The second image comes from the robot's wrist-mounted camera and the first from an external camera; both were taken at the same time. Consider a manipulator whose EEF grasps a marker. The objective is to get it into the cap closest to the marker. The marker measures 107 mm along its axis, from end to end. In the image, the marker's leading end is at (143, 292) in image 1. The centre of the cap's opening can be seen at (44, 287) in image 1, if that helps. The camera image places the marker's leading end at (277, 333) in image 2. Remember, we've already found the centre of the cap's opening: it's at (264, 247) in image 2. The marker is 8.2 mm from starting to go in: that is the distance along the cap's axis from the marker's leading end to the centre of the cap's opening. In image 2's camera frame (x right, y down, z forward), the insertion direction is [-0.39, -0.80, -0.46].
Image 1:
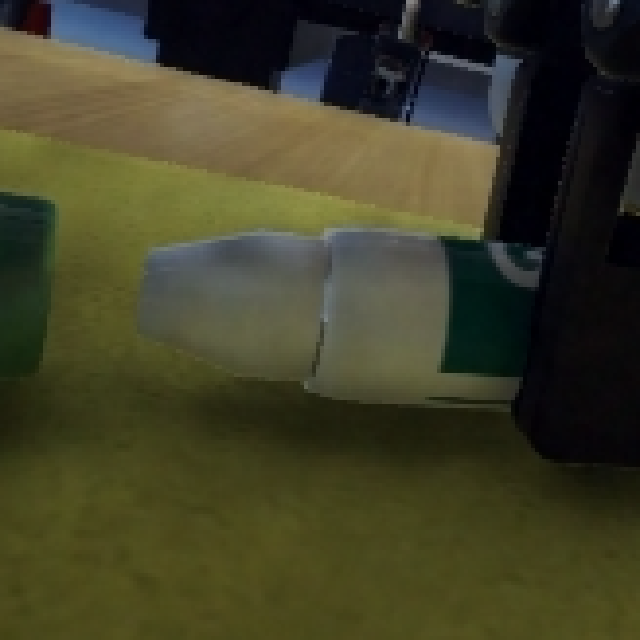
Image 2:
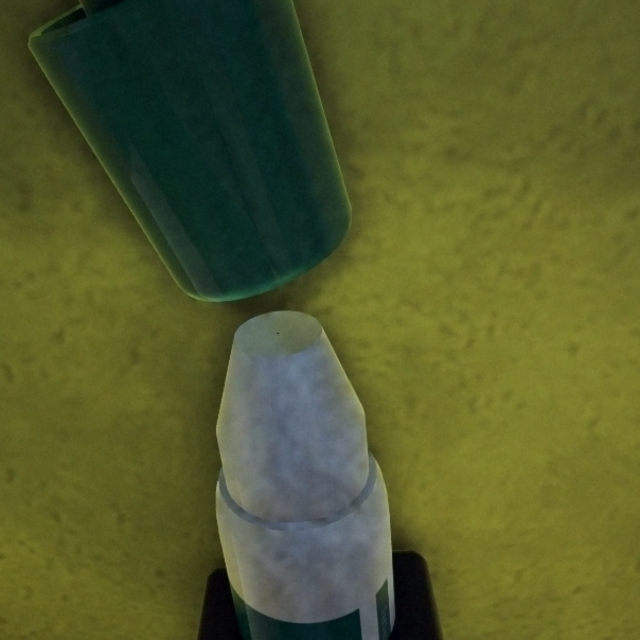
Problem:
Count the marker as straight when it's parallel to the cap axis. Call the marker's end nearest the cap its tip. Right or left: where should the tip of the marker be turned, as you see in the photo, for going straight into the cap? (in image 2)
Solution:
left
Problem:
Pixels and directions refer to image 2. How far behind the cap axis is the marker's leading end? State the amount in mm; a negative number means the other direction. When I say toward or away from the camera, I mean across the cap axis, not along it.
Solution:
-0.2
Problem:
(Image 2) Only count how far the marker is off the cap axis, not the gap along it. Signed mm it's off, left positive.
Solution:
2.1 mm
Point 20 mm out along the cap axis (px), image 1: (258, 293)
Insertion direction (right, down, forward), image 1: [-0.84, -0.10, -0.53]
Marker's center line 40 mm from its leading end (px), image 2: (318, 626)
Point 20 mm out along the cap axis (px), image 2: (340, 418)
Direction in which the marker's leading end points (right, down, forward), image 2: [-0.14, -0.87, -0.48]
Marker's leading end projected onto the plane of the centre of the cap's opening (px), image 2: (242, 258)
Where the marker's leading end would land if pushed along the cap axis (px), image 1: (46, 289)
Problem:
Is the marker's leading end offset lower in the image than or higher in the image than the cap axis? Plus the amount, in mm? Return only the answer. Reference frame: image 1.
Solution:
Lower, 0.2 mm
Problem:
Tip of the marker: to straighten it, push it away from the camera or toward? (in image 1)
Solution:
Toward
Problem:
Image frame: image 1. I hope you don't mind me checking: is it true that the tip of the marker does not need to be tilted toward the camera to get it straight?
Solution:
No
